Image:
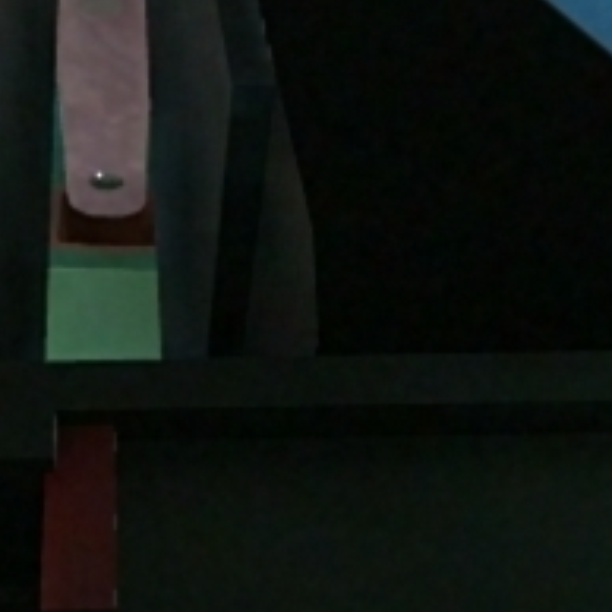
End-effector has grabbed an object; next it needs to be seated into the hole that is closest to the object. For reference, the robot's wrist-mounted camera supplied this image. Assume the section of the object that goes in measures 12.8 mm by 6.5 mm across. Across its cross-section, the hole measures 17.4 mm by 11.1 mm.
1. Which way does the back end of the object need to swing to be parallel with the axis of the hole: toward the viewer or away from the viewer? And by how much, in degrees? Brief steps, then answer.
If it were straight, the object would be seen about 36° from end-on
It's seen about 28° from end-on
Its back end leans 36 - 28 = 8° toward the viewer, so its leading end points away from the viewer
Final answer: Away, 8°
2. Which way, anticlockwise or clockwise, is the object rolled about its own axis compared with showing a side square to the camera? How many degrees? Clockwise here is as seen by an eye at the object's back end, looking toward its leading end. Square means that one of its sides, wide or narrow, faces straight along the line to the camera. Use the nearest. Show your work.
Across its leading end, its midline runs from [81, 199] to [134, 200]
Square to the camera, that would run from [81, 201] to [134, 199]
So it's rolled about 4° clockwise
Final answer: Clockwise, 4°
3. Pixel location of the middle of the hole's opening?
[110, 217]
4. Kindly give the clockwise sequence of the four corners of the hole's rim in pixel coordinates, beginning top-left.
[62, 189], [163, 192], [161, 247], [56, 244]
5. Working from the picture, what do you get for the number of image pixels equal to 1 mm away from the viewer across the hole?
4.9
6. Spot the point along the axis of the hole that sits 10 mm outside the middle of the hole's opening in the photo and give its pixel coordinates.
[109, 181]
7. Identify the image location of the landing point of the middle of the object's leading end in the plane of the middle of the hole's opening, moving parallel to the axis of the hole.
[108, 210]
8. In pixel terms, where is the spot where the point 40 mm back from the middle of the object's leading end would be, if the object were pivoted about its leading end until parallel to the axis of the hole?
[101, 33]
